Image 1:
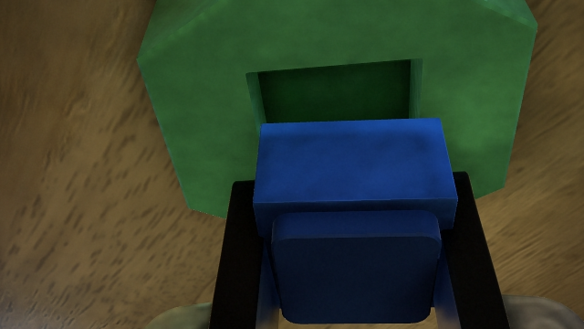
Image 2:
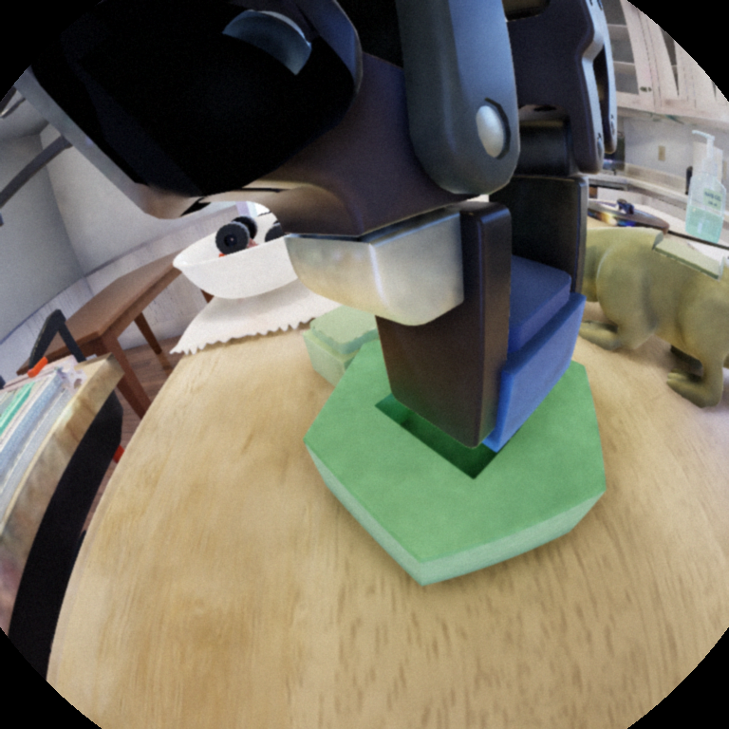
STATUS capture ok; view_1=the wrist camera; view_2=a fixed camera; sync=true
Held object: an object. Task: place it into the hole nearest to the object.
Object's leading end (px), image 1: (350, 180)
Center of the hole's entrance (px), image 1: (337, 131)
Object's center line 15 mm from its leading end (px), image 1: (352, 241)
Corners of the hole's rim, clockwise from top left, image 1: (245, 72), (423, 58), (416, 181), (268, 191)
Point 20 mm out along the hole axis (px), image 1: (342, 204)
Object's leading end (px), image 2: (482, 371)
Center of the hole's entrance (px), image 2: (463, 400)
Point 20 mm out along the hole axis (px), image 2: (466, 335)
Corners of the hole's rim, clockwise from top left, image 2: (373, 405), (454, 347), (547, 394), (473, 480)
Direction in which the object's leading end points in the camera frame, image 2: [0.18, 0.76, 0.62]
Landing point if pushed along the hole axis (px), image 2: (478, 403)
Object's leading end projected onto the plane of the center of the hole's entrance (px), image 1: (347, 144)
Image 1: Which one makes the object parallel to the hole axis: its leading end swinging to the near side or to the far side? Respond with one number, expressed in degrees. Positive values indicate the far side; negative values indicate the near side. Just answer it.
1
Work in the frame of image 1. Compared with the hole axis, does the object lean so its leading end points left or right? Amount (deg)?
2° right
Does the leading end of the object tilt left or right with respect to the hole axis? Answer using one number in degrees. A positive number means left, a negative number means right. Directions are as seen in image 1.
-2
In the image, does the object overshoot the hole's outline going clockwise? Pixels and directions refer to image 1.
Yes.
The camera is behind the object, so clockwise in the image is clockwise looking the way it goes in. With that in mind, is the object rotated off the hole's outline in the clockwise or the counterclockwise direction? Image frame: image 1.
It's rotated off in the clockwise direction.
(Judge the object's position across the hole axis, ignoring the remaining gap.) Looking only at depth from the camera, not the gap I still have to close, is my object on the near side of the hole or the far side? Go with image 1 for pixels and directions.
It's on the far side.
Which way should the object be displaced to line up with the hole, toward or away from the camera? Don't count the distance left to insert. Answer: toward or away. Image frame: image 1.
toward
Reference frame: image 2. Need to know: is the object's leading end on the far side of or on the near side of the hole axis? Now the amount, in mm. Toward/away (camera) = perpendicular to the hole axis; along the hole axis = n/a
0.6 mm to the near side
